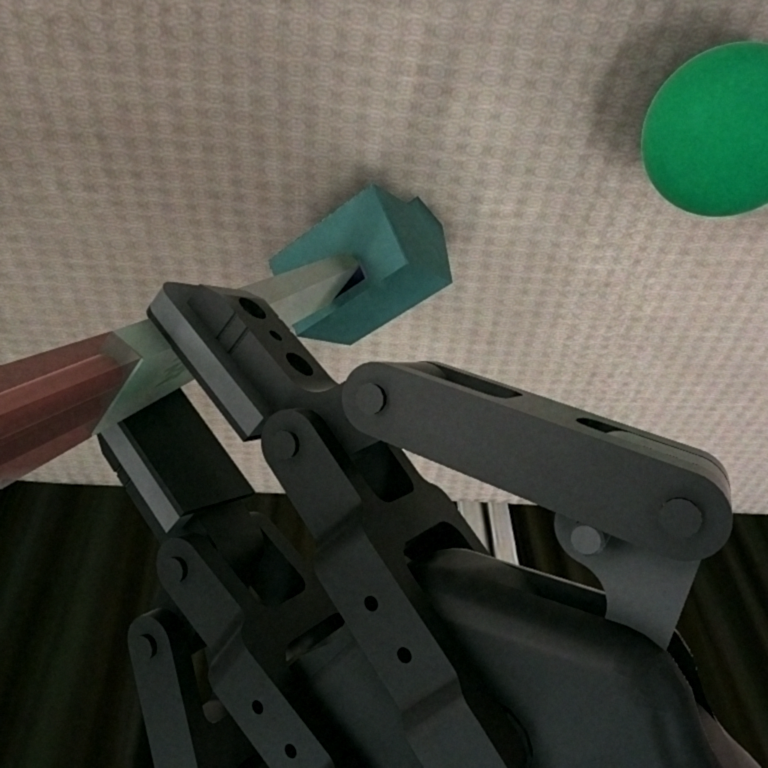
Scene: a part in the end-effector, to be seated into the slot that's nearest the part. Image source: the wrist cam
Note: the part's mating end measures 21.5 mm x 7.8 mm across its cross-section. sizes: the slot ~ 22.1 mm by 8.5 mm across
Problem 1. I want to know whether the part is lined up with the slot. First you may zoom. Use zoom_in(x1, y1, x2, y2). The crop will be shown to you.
zoom_in(200, 100, 440, 340)
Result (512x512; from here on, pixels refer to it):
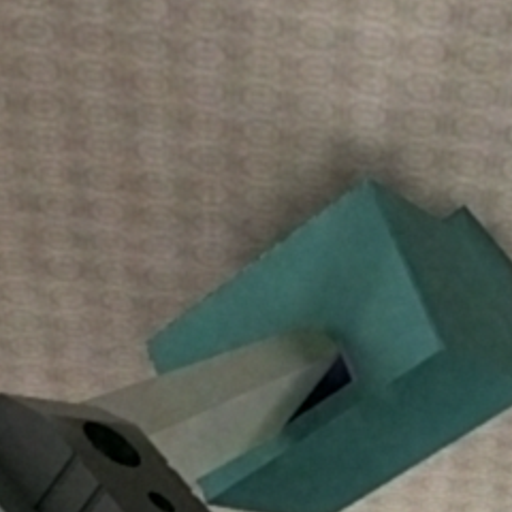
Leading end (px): [294, 379]
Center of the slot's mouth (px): [301, 391]
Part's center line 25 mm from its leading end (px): [254, 398]
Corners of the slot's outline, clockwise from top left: [251, 401], [337, 343], [353, 381], [266, 438]
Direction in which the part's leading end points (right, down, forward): [0.22, -0.28, 0.93]
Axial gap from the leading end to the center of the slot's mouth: 2.7 mm
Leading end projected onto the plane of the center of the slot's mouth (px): [302, 382]
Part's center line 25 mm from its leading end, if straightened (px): [216, 354]
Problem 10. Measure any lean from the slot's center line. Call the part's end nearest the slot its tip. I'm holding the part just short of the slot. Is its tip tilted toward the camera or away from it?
Away from the camera.
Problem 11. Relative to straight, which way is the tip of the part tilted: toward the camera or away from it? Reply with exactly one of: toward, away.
away
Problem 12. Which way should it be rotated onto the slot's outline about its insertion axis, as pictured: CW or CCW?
CW
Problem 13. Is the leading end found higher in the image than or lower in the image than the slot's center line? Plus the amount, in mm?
Higher, 1.8 mm
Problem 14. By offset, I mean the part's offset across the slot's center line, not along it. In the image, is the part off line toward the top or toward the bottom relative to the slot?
Toward the top
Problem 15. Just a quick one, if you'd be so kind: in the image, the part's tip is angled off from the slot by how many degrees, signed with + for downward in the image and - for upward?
-12.2°
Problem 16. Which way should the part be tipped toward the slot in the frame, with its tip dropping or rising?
dropping
